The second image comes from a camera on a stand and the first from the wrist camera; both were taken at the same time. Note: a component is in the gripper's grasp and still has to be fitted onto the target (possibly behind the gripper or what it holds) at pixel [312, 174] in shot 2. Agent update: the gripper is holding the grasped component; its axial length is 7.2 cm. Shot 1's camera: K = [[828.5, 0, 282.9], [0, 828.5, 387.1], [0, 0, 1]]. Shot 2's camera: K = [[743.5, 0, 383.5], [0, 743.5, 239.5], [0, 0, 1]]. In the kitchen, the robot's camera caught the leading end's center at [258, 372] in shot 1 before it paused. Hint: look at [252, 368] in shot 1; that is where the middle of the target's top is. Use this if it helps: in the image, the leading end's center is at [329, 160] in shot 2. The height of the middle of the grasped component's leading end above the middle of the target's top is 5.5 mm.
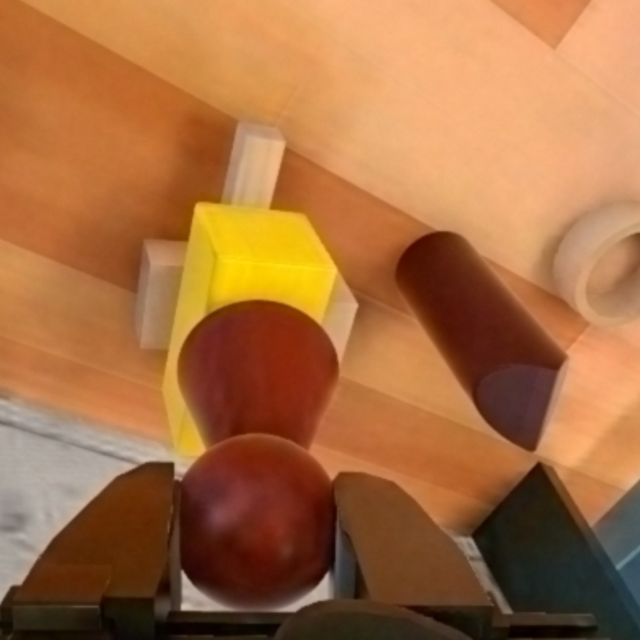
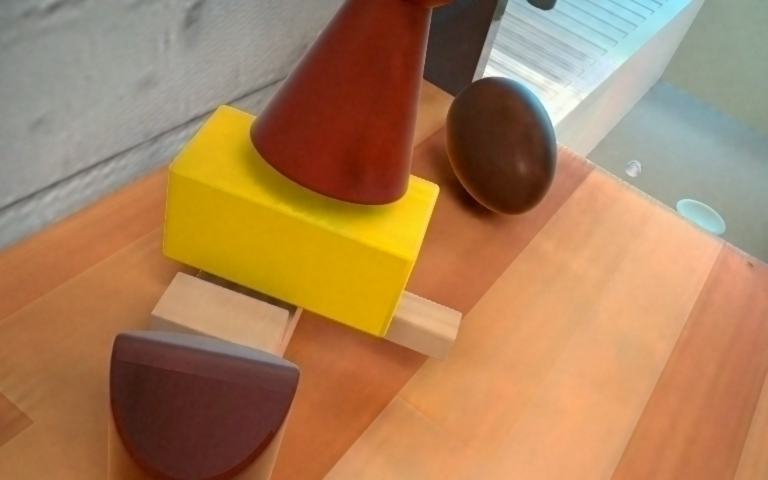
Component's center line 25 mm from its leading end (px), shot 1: [257, 429]
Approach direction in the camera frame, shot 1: [-0.24, -0.60, 0.77]
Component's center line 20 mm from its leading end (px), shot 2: [360, 82]
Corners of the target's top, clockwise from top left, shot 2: [221, 101], [442, 183], [417, 259], [166, 164]
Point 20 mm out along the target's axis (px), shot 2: [330, 105]
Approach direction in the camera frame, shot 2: [-0.25, 0.71, 0.66]
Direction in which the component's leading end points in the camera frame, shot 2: [-0.38, 0.80, 0.46]
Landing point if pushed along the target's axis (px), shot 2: [324, 178]
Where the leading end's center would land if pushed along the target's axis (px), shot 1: [253, 359]
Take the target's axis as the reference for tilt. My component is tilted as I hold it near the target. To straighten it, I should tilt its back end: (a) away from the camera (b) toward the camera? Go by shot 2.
b
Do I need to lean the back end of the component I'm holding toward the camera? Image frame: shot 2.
Yes.
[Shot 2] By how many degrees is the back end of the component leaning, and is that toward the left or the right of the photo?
7°, toward the right.
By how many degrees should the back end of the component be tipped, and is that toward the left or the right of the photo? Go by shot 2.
7°, toward the left.
